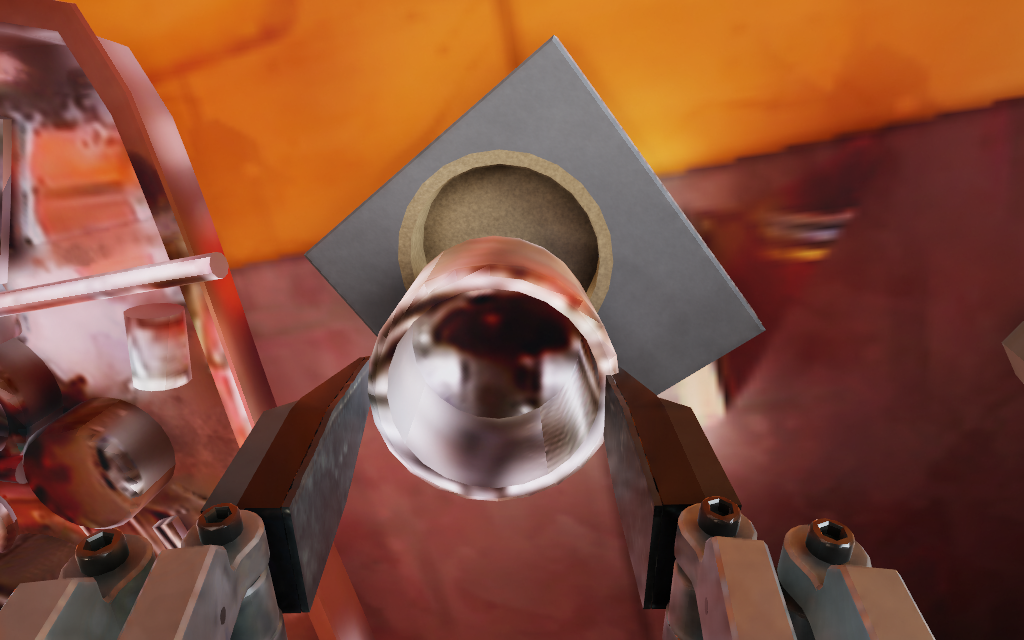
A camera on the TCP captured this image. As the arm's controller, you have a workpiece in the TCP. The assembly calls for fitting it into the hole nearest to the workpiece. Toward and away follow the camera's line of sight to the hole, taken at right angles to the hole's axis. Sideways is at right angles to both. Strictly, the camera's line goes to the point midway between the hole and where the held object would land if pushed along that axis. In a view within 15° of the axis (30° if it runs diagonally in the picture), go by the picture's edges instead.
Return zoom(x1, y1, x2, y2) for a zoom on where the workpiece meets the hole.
zoom(270, 60, 790, 580)
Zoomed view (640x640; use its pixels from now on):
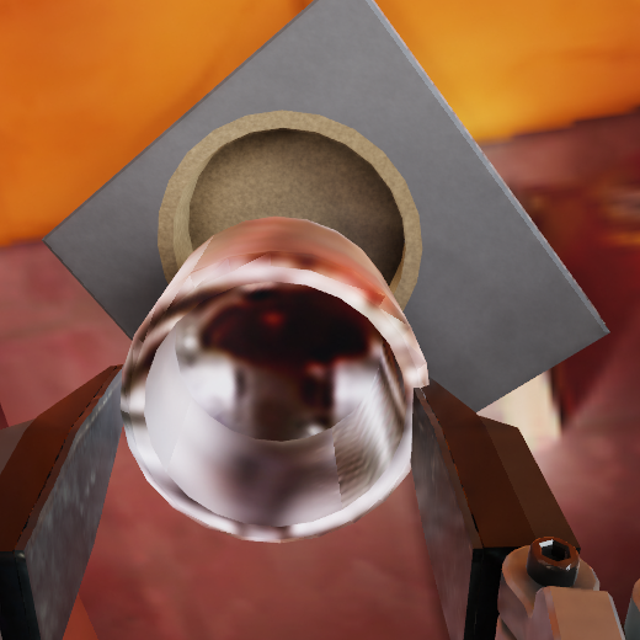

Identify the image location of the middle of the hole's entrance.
(287, 247)

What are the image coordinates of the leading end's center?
(279, 333)

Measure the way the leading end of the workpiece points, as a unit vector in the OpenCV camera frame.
[-0.02, -0.26, 0.97]

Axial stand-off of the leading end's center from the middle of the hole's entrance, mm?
12.3 mm

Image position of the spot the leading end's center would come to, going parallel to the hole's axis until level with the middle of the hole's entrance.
(286, 314)

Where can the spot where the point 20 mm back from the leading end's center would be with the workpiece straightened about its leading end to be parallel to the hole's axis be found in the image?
(264, 372)

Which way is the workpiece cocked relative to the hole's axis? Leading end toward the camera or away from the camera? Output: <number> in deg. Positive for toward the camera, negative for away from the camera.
-9

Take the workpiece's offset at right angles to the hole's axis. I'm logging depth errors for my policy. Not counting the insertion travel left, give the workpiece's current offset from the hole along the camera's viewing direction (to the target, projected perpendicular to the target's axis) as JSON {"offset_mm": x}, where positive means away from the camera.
{"offset_mm": 15.4}

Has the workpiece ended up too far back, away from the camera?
Yes

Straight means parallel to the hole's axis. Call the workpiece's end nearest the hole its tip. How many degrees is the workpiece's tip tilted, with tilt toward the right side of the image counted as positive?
-5°
